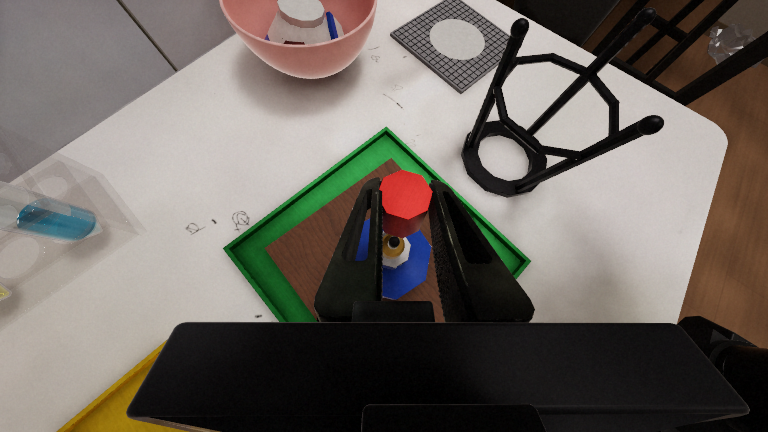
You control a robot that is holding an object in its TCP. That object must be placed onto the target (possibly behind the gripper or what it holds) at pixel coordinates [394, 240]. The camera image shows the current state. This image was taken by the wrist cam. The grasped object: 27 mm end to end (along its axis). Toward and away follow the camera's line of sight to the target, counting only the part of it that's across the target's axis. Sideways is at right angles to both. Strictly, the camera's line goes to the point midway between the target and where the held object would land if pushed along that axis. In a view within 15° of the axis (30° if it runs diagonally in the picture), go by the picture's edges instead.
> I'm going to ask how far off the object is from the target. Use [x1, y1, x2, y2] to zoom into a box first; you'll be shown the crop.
[350, 170, 450, 270]
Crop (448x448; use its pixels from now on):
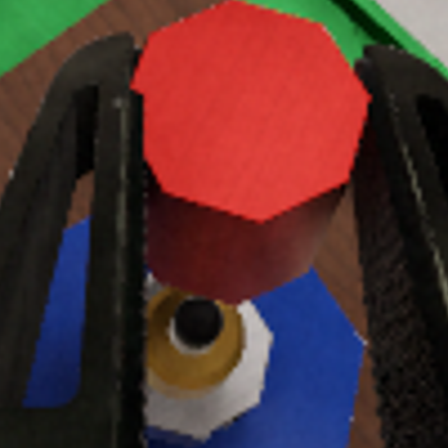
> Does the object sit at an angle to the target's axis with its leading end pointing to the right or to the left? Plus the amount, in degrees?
4° right
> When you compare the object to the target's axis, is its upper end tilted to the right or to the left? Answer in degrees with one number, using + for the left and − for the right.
4
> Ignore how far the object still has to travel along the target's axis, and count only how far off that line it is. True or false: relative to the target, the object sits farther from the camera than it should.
True
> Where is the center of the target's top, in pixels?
[199, 318]
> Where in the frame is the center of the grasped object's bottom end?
[224, 207]
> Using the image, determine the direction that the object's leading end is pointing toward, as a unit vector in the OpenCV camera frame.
[-0.02, 0.39, 0.92]
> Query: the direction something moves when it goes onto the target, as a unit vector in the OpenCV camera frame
[-0.07, 0.32, 0.95]
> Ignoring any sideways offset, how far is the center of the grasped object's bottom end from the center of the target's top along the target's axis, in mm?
Can't tell exactly when looking along the axis: roughly 12 to 29 mm. A side view would settle it.
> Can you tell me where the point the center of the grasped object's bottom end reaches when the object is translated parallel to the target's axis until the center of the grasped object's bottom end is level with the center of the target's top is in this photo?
[206, 251]
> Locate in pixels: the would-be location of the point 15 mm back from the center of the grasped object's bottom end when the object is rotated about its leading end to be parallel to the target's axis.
[242, 165]
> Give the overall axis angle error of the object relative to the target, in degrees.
5
